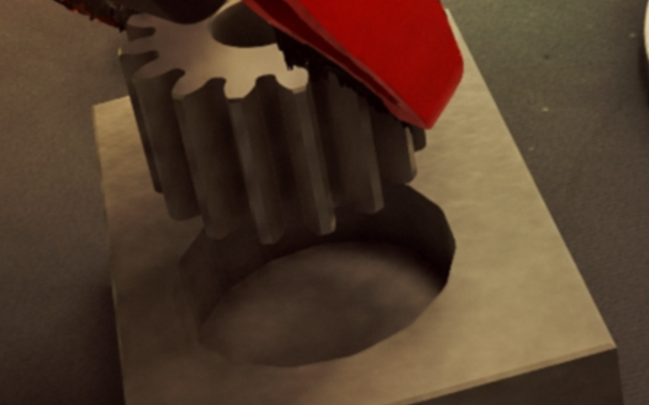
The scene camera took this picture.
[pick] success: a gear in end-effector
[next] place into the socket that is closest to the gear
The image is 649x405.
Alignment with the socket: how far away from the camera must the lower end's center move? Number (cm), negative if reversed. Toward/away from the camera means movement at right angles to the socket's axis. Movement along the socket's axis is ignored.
-0.29

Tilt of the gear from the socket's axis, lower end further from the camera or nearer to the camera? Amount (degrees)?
Nearer, 1.0 degrees

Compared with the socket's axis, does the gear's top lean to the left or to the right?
Right

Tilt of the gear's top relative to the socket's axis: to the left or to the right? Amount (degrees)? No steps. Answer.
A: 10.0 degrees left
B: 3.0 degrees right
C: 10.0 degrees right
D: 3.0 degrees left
B
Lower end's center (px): (289, 159)
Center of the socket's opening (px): (311, 264)
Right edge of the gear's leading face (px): (423, 128)
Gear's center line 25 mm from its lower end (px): (261, 19)
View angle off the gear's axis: 55.5 degrees
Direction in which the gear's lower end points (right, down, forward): [0.16, 0.79, 0.59]
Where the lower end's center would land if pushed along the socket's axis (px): (314, 251)
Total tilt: 3.1 degrees
